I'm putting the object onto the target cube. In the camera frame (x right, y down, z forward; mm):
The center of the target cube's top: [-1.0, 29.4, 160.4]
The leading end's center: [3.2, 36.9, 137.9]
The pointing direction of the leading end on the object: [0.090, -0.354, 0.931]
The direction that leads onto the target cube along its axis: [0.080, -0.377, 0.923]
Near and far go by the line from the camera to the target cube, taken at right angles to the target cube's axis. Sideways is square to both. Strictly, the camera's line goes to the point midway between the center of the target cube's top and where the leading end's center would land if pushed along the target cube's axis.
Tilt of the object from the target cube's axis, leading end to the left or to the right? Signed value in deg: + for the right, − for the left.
1

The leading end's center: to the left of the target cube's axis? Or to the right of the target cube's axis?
right

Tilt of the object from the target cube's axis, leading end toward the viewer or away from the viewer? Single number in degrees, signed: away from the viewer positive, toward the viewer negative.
1

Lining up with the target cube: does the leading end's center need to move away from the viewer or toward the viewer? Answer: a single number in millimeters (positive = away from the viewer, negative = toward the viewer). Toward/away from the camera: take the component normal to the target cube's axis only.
2.2
